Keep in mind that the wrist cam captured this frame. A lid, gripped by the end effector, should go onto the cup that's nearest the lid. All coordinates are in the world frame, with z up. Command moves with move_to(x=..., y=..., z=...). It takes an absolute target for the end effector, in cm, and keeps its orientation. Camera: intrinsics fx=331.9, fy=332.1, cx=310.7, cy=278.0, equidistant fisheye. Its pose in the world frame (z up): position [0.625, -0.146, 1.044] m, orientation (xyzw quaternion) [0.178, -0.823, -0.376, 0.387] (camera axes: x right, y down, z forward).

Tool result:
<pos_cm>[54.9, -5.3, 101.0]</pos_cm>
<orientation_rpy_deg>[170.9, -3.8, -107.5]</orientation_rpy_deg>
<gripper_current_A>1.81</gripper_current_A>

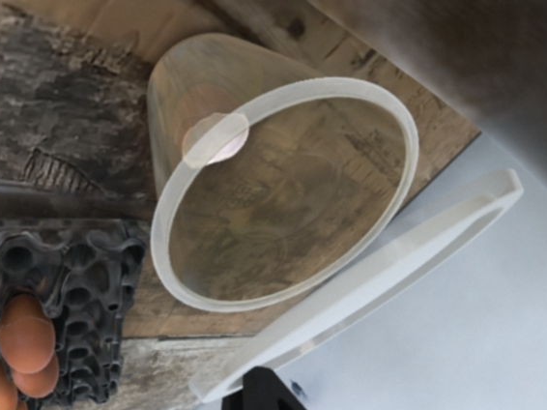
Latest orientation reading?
[170.9, -3.8, -107.5]
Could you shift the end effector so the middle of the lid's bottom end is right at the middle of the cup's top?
move_to(x=54.6, y=-5.0, z=97.5)
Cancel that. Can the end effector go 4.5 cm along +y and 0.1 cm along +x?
move_to(x=55.0, y=-0.8, z=101.0)
